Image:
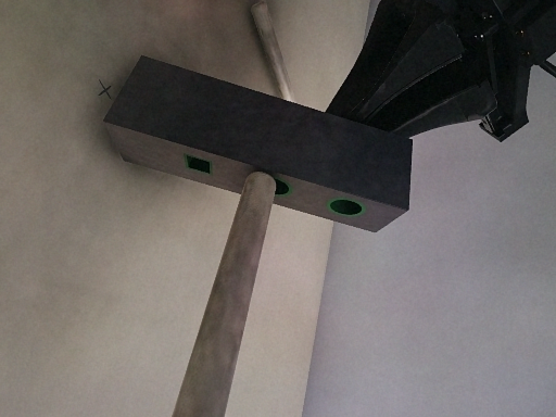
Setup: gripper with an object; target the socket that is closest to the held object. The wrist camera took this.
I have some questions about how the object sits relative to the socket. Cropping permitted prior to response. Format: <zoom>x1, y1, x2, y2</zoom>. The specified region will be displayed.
<zoom>210, 140, 360, 290</zoom>
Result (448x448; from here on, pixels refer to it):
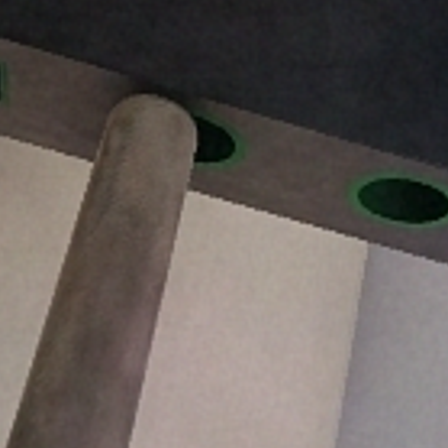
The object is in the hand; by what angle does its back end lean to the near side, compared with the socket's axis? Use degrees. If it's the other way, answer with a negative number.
14
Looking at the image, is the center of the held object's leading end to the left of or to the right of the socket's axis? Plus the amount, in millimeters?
6 mm left
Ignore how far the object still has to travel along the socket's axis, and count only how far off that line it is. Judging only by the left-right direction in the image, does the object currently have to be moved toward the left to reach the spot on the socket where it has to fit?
No
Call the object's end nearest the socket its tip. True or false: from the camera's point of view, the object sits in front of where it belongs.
True
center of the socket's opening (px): (189, 138)
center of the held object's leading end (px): (155, 120)
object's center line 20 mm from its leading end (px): (129, 219)
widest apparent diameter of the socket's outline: 94 px
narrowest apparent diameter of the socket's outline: 45 px
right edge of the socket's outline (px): (234, 151)
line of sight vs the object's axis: 47 degrees
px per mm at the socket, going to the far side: 2.9
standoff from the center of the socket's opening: 1 mm
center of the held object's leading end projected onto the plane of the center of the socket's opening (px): (157, 113)
